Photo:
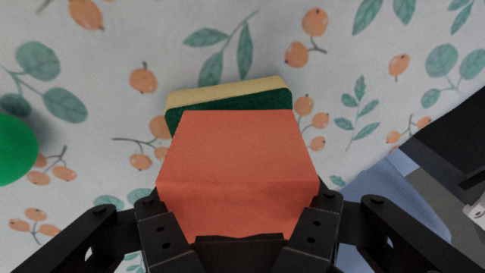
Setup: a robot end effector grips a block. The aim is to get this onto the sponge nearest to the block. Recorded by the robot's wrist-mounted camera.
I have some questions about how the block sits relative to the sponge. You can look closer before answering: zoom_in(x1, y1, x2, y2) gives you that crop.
zoom_in(90, 13, 350, 273)
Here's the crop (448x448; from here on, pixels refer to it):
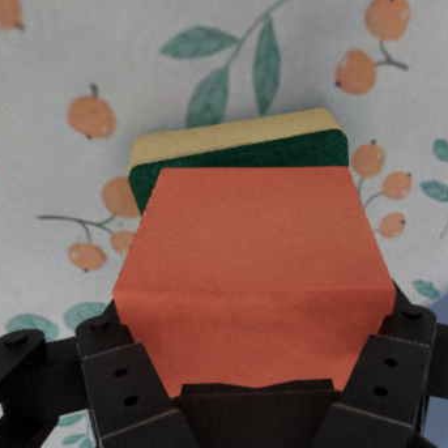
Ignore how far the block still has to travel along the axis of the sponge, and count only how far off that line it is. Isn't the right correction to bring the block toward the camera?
No
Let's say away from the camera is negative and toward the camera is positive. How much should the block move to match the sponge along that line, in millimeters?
-8.3 mm
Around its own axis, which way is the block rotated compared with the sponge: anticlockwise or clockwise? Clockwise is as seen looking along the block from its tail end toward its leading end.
Clockwise
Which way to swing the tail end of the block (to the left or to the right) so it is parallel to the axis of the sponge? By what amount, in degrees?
6° right
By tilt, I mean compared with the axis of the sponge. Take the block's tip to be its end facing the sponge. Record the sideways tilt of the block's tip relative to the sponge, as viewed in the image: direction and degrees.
Right, 6°
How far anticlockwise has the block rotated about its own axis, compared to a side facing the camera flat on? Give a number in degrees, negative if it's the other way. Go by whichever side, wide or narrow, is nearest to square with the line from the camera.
-1
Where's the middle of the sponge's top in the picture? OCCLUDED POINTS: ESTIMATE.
(249, 211)
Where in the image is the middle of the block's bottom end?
(257, 238)
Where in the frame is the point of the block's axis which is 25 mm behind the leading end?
(258, 278)
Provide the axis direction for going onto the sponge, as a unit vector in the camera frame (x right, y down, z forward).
[-0.13, -0.53, 0.84]
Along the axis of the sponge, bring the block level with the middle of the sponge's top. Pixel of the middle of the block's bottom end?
(248, 196)
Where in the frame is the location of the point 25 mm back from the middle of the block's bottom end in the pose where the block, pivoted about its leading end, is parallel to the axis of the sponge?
(264, 277)
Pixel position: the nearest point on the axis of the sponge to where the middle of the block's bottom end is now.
(257, 254)
